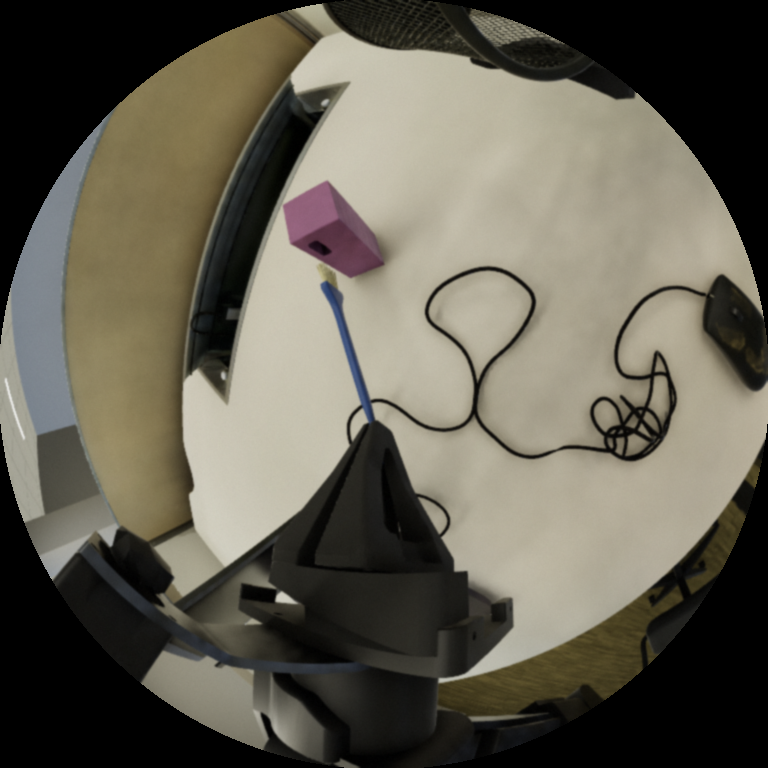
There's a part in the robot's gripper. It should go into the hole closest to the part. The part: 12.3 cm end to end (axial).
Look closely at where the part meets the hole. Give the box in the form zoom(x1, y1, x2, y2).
zoom(240, 220, 400, 380)
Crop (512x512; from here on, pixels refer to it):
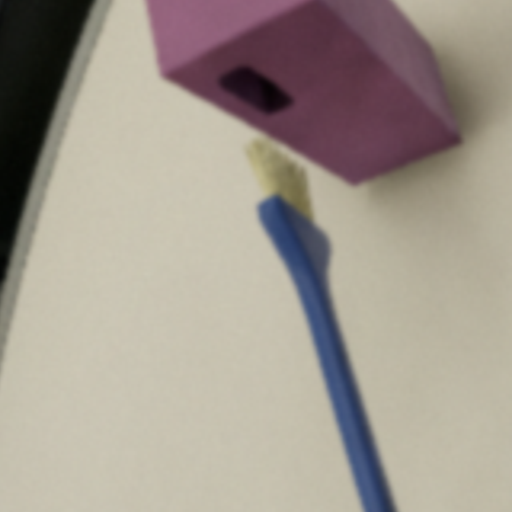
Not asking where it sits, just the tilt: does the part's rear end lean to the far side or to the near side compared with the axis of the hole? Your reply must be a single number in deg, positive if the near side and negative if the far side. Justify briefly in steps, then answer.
If it were straight, the part would be seen about 65° from end-on
It's seen about 52° from end-on
Its rear end leans 65 - 52 = 13° to the near side, so its leading end points to the far side
Answer: 13
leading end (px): (275, 156)
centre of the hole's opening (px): (257, 91)
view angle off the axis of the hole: 61°
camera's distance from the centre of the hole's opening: 18.0 cm
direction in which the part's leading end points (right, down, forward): [-0.31, -0.93, 0.19]
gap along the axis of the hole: 14.2 mm
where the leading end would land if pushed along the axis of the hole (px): (260, 97)
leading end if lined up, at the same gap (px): (272, 150)
